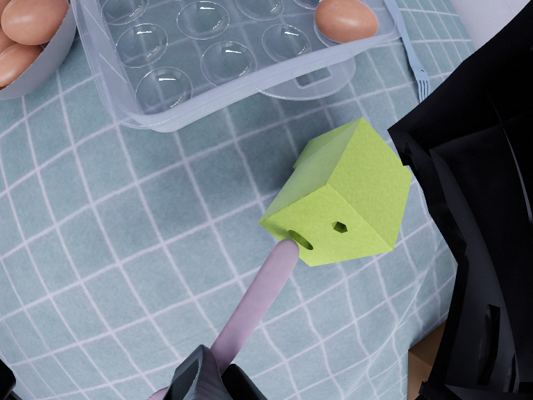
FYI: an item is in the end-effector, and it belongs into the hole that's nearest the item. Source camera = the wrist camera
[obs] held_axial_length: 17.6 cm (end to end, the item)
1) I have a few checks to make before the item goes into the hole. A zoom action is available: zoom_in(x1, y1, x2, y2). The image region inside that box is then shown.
zoom_in(200, 180, 350, 330)
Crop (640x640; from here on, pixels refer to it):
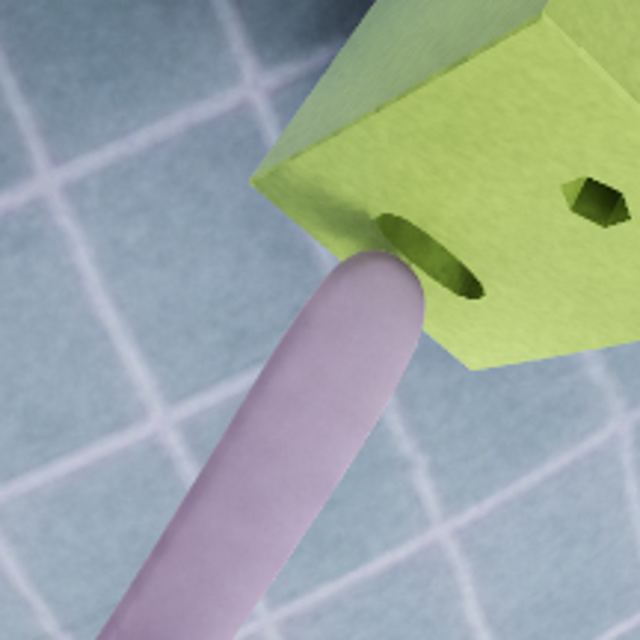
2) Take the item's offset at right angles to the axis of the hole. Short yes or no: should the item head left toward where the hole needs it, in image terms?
No
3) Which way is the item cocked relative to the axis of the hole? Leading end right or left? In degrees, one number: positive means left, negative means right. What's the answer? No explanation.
-1
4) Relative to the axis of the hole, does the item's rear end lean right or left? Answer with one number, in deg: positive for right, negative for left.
-1
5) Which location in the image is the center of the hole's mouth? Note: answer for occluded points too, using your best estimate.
(430, 257)
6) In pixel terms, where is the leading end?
(401, 261)
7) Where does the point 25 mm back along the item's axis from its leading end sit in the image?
(304, 414)
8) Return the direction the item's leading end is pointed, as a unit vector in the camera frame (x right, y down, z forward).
[0.52, -0.69, 0.50]
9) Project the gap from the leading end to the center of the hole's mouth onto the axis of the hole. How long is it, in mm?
2.6 mm
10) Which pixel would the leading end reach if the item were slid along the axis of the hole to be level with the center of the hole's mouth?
(410, 246)
